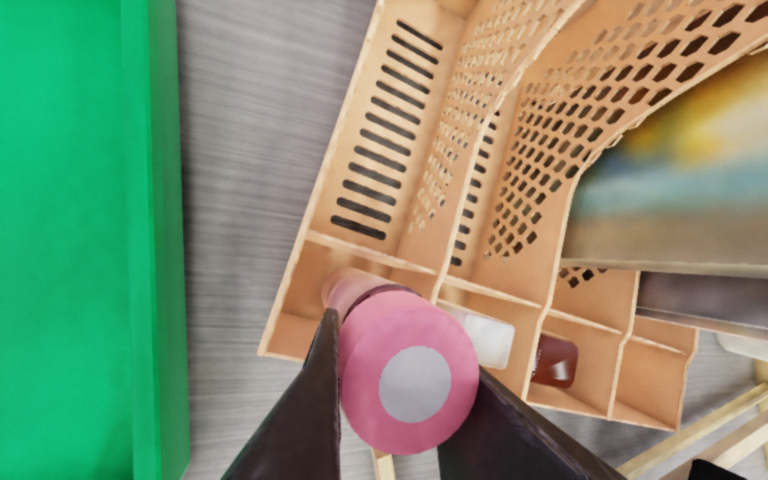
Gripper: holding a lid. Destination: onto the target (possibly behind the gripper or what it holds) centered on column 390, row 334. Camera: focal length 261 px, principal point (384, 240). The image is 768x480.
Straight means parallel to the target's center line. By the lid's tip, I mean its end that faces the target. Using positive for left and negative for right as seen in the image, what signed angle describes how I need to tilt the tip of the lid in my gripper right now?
4.5°
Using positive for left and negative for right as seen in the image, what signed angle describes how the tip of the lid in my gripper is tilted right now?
-4.5°
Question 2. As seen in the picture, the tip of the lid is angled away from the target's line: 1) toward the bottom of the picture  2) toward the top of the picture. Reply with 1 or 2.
2
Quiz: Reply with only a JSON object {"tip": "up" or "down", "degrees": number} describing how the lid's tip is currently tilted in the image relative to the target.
{"tip": "up", "degrees": 1.9}
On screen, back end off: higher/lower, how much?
Lower, 1.9°
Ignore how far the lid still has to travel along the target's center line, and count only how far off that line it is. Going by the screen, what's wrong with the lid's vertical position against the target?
It's low
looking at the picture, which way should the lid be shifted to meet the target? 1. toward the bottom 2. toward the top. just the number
2
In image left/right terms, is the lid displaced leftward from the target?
Yes
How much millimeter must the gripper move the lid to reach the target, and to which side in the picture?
1.0 mm to the right
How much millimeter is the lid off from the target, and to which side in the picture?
1.0 mm to the left
